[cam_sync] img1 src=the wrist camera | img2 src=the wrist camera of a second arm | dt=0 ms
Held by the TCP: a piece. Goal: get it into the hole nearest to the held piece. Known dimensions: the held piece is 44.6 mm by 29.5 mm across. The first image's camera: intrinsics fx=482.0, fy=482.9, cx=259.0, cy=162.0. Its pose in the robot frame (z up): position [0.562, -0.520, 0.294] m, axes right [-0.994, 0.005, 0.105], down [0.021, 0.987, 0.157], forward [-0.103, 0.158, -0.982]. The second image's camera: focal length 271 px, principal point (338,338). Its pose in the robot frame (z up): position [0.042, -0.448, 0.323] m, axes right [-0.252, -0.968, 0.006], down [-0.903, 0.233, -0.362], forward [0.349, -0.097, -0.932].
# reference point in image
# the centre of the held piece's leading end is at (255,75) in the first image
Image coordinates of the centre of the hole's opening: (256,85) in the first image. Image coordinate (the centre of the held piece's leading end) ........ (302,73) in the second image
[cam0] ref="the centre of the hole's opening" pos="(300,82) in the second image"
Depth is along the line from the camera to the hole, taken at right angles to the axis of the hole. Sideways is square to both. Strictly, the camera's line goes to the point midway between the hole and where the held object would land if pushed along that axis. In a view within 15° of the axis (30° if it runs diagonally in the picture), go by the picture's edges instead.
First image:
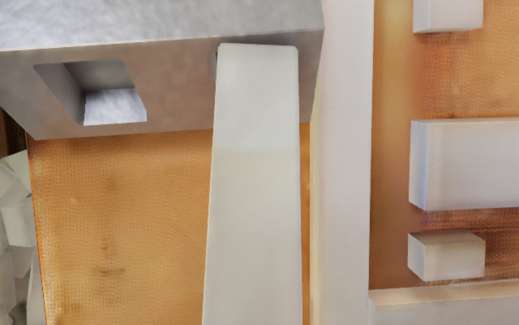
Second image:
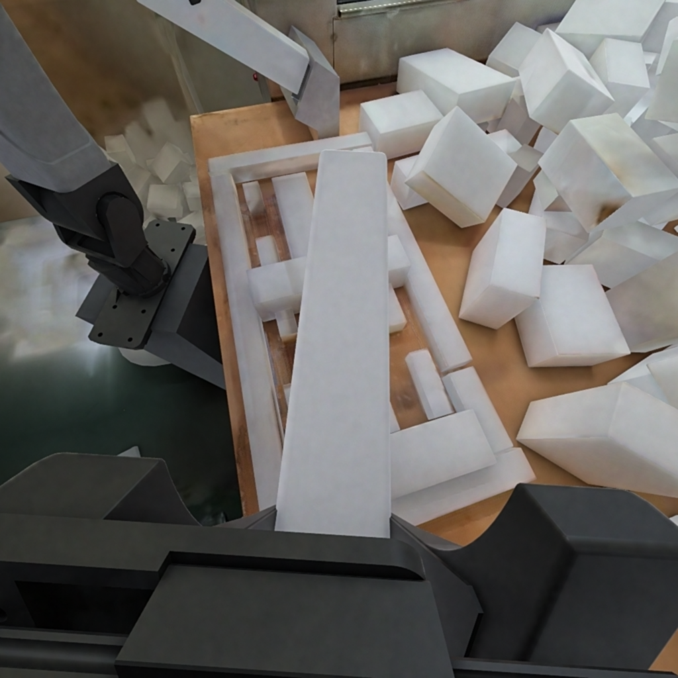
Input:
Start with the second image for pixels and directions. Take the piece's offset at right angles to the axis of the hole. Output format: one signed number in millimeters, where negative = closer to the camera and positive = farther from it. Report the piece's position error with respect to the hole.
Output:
-1.8
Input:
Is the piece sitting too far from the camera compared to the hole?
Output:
No
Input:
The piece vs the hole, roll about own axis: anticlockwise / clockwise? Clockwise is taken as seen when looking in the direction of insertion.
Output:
Clockwise
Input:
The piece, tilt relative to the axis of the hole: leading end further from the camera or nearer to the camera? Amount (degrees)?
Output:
Nearer, 5°
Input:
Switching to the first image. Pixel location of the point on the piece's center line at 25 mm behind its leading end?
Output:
(254,130)
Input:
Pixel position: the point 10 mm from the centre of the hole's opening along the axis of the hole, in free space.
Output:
(258,105)
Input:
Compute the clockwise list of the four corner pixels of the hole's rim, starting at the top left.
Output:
(209,52), (300,46), (294,111), (221,116)
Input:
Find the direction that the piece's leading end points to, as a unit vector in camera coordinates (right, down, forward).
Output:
[0.02, -0.93, 0.38]
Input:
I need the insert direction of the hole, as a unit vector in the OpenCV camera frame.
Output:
[-0.06, -0.91, 0.40]
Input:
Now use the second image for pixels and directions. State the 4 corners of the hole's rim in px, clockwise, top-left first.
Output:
(304,56), (310,66), (296,106), (291,96)
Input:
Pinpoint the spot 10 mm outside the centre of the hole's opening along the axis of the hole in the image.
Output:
(294,78)
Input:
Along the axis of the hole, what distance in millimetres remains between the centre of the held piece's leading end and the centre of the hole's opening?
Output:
1.7 mm
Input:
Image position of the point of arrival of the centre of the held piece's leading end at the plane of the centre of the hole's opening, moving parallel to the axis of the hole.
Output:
(303,74)
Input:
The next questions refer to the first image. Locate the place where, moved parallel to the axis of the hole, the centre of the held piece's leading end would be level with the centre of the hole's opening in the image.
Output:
(255,71)
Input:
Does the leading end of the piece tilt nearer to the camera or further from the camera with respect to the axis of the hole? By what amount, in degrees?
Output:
Nearer, 1°
